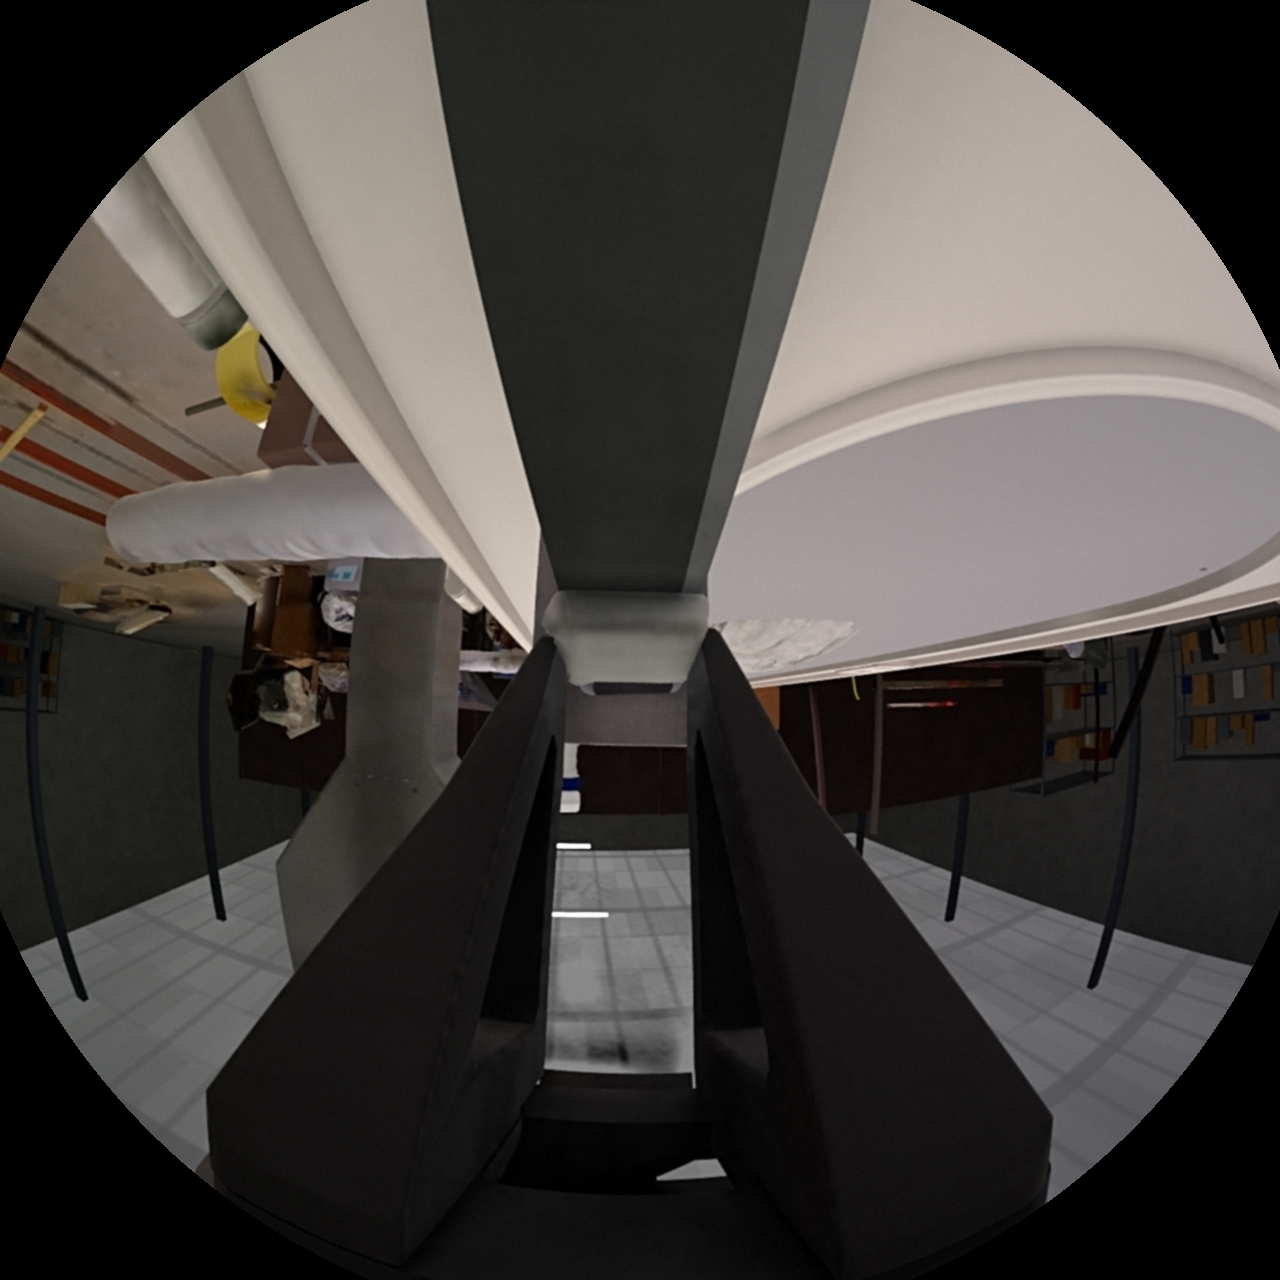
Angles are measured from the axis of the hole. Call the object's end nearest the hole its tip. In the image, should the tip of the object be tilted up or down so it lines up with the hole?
up
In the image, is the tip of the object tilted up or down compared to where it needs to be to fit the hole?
down
